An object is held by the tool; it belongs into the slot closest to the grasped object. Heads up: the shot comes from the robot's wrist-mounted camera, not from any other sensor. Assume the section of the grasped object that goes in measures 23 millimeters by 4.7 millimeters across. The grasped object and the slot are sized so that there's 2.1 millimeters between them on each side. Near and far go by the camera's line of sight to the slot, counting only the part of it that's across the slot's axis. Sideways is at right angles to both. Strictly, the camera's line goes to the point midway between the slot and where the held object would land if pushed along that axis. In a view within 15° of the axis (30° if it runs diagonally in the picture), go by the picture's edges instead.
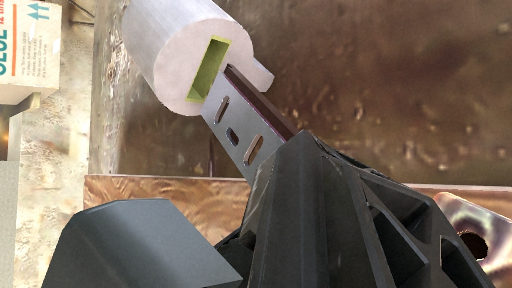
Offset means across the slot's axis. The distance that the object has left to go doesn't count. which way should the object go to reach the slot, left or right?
right
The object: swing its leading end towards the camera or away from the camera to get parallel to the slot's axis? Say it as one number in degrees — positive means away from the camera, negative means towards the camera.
-8
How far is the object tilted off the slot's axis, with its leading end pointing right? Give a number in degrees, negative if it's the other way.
1
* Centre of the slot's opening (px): (207, 71)
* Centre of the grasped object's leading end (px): (215, 89)
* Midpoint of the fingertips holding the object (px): (294, 184)
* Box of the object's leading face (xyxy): [199, 63, 232, 114]
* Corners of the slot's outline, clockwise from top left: (211, 38), (229, 43), (203, 100), (185, 97)
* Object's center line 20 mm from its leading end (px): (237, 115)
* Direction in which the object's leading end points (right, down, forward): [-0.47, -0.58, 0.67]
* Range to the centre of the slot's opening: 14.3 cm
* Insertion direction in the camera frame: [-0.53, -0.63, 0.56]
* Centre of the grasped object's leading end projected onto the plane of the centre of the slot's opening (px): (204, 75)
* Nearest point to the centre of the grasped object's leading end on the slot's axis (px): (219, 84)
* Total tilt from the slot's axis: 8°
